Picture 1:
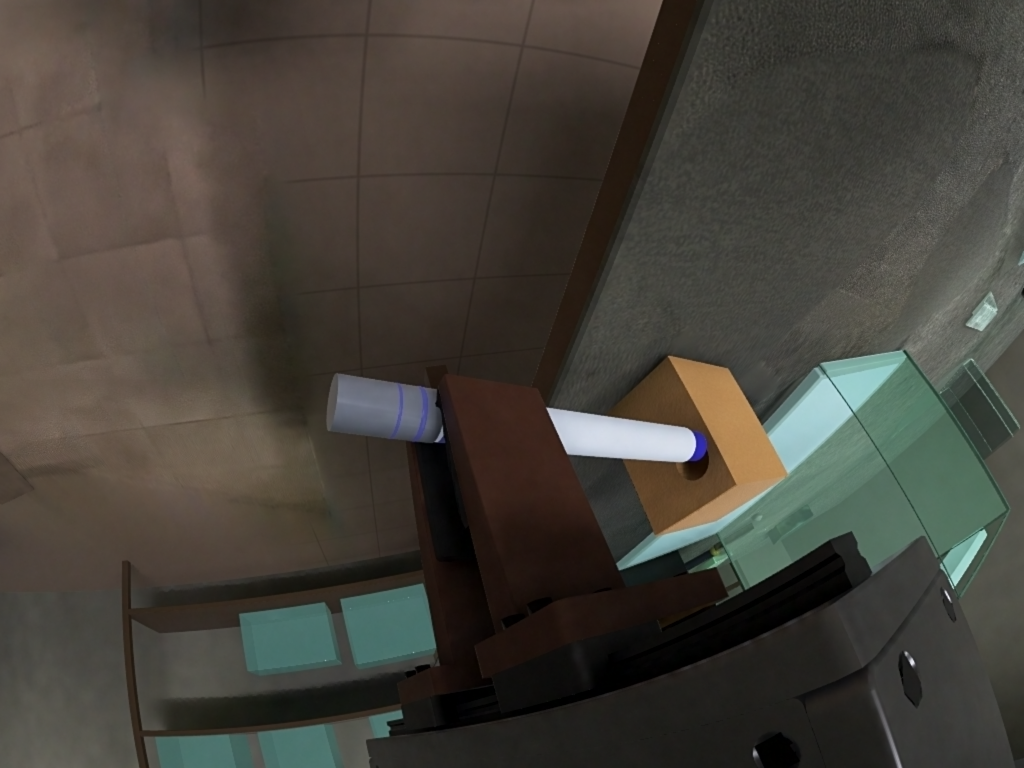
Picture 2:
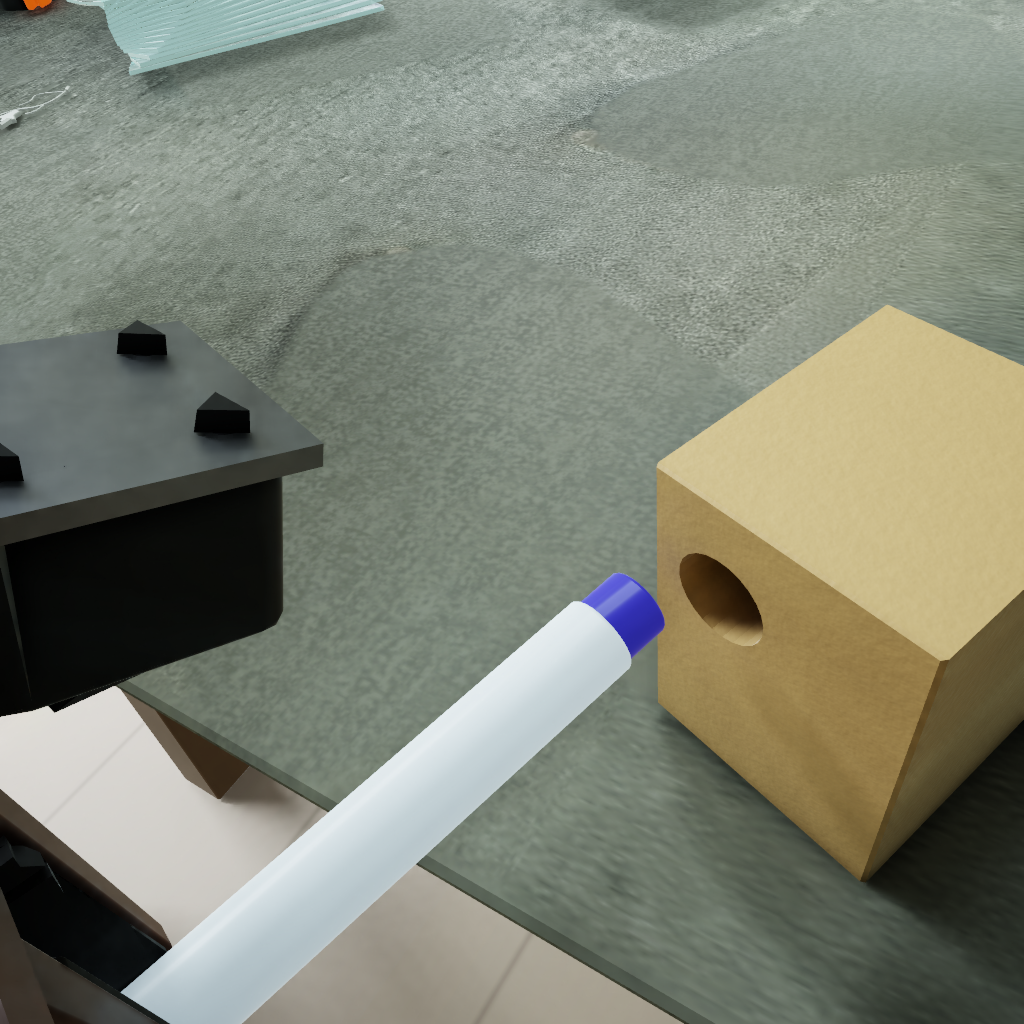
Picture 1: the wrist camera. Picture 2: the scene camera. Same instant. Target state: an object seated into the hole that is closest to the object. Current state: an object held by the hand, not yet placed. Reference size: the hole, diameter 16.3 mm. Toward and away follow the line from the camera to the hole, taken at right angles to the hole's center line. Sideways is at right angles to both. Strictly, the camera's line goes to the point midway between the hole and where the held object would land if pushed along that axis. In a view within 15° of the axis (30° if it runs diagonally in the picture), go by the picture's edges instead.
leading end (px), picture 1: [695, 446]
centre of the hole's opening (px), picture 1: [692, 460]
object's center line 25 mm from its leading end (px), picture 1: [651, 441]
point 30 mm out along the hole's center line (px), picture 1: [645, 463]
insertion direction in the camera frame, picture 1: [0.82, 0.08, 0.57]
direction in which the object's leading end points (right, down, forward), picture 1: [0.86, 0.15, 0.50]
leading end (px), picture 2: [639, 600]
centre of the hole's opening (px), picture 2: [719, 600]
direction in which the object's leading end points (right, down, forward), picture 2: [0.74, -0.60, 0.30]
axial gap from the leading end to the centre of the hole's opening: 7.8 mm
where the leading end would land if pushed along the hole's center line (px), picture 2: [676, 572]
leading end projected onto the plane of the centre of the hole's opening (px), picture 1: [706, 445]
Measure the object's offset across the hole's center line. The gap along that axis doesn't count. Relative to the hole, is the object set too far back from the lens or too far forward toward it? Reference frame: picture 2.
Too far back from the lens, 5.2 mm.
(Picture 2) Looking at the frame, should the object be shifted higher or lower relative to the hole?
Lower
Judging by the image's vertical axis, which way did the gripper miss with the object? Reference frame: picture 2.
Up
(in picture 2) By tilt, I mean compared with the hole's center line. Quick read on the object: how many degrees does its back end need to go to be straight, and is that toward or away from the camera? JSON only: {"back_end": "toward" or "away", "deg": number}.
{"back_end": "toward", "deg": 5}
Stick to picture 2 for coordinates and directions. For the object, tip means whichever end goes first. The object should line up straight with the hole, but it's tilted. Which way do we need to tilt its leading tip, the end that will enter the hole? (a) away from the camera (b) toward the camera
a
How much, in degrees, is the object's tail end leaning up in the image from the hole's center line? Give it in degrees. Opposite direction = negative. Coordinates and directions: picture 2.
-4
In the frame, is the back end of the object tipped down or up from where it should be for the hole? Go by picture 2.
down
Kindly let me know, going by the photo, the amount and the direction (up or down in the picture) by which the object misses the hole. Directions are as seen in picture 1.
Up, 5.3 mm
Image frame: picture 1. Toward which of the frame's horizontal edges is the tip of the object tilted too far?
Toward the bottom edge
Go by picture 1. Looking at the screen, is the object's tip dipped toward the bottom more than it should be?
Yes
